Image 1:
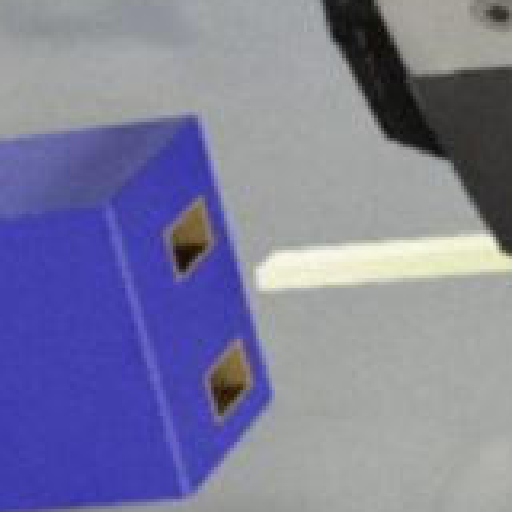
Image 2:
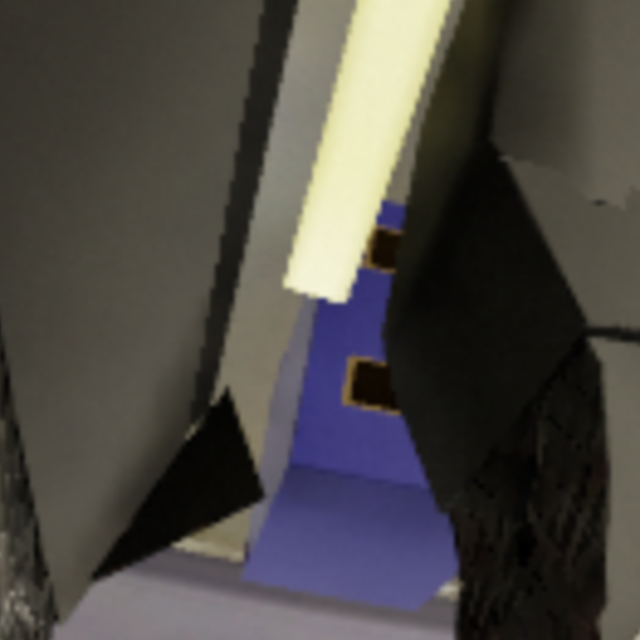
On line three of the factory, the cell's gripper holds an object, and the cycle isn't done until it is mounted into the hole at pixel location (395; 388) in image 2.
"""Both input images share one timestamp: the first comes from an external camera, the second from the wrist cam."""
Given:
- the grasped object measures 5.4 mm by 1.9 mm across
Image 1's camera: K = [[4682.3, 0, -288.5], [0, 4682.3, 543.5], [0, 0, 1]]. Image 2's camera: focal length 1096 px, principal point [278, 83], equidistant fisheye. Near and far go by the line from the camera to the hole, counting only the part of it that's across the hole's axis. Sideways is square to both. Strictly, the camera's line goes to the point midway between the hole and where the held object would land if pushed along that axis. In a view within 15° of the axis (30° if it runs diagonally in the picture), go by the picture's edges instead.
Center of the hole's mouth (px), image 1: [189, 238]
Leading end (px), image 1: [268, 270]
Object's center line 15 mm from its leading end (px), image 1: [425, 257]
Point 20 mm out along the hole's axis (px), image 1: [401, 214]
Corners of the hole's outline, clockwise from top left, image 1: [199, 200], [211, 242], [179, 277], [167, 234]
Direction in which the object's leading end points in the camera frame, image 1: [-0.86, 0.05, 0.51]
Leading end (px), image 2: [316, 285]
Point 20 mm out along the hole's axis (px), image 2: [457, 273]
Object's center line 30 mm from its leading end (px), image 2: [388, 49]
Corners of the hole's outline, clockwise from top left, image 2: [355, 359], [440, 375], [436, 418], [349, 401]
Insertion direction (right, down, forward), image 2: [-0.13, 0.63, 0.76]
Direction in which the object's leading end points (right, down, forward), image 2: [-0.13, 0.65, 0.75]
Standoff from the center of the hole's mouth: 2.5 mm
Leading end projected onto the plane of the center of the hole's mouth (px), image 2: [312, 299]
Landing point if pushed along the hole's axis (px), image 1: [243, 273]
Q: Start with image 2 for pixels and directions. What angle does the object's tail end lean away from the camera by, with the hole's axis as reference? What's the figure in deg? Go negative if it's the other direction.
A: +1
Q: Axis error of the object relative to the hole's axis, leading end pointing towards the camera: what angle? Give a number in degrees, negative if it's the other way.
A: +1
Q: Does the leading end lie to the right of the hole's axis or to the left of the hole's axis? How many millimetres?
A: Left, 9.7 mm
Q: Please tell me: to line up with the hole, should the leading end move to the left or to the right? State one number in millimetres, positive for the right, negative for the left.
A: +9.7
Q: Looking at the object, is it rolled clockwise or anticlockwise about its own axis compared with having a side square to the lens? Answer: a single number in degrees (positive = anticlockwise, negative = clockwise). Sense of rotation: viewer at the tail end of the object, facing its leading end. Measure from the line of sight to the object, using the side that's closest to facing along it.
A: +1
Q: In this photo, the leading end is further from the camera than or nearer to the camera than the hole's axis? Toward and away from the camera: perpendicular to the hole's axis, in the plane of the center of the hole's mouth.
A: Further
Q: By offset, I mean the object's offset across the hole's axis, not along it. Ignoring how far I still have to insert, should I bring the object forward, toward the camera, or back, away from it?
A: I should bring it forward.
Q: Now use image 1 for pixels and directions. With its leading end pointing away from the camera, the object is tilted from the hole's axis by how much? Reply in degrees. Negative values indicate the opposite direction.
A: -1
